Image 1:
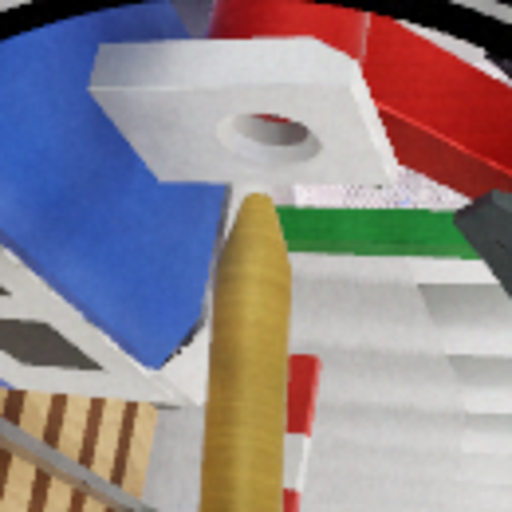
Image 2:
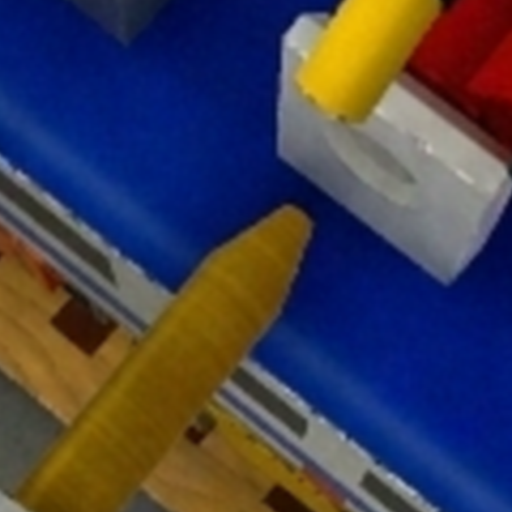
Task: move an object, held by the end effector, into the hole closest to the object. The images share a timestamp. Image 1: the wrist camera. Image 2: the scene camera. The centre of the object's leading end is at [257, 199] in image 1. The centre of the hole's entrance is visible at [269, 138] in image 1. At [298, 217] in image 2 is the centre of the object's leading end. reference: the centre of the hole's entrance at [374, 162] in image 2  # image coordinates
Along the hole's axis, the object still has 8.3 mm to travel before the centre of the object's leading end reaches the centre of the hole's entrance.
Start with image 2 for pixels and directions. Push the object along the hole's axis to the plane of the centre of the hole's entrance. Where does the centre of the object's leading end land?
[358, 146]

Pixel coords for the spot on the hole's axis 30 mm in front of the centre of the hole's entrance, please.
[157, 419]

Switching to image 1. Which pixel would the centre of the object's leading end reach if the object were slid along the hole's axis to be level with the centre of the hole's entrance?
[272, 129]

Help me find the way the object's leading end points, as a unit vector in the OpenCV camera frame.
[0.04, -0.93, 0.37]

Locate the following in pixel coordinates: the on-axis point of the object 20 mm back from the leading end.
[247, 386]

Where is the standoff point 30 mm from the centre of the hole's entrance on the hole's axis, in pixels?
[215, 403]

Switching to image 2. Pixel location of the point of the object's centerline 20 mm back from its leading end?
[158, 389]

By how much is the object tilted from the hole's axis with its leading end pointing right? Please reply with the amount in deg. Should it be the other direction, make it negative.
-1.3

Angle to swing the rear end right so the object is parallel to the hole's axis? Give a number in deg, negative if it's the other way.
-1.3

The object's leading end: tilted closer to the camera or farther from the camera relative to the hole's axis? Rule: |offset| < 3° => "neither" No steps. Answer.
Farther

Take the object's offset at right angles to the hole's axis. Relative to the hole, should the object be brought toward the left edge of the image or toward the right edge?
It should be brought toward the right edge.

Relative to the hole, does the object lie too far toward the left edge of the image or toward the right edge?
It lies too far toward the left edge.
